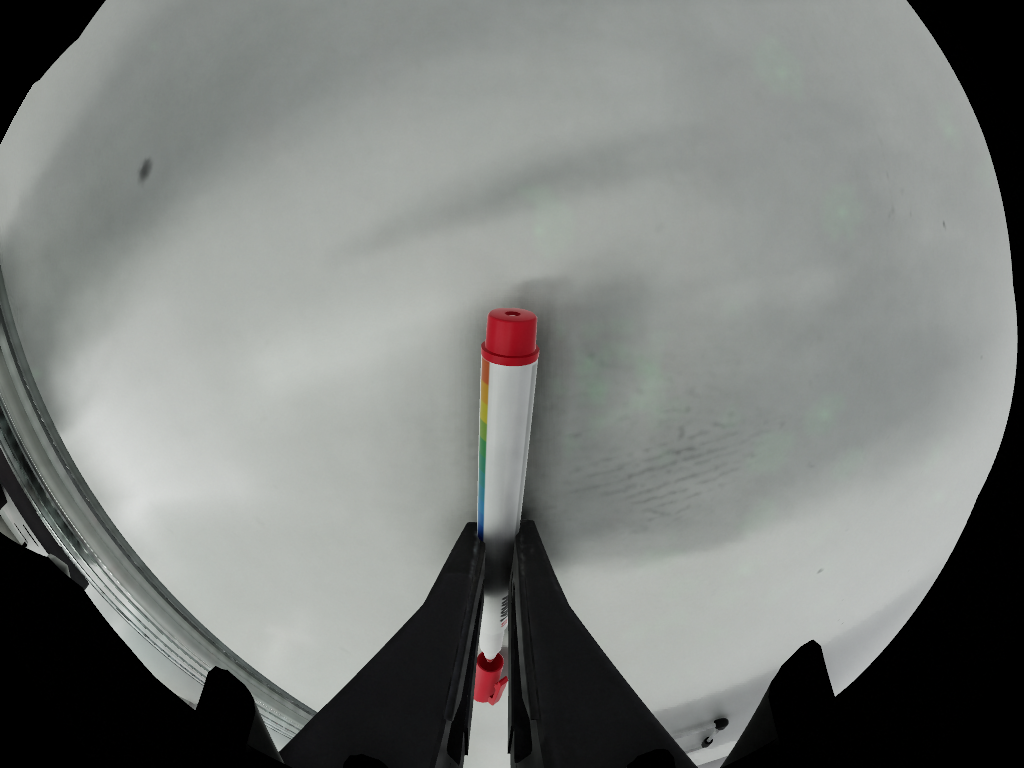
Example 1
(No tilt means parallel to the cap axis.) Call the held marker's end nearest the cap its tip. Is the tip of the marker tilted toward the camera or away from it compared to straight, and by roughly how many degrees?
Away from the camera, 2°
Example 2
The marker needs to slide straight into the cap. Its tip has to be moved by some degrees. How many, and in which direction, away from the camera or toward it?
2 degrees, toward the camera.
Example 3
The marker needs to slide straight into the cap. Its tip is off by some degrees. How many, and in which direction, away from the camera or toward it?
2 degrees, away from the camera.
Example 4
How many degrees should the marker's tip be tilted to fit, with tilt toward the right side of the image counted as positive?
-4°
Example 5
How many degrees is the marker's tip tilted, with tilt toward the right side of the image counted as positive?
4°
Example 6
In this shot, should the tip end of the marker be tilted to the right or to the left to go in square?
It should be tilted to the left.
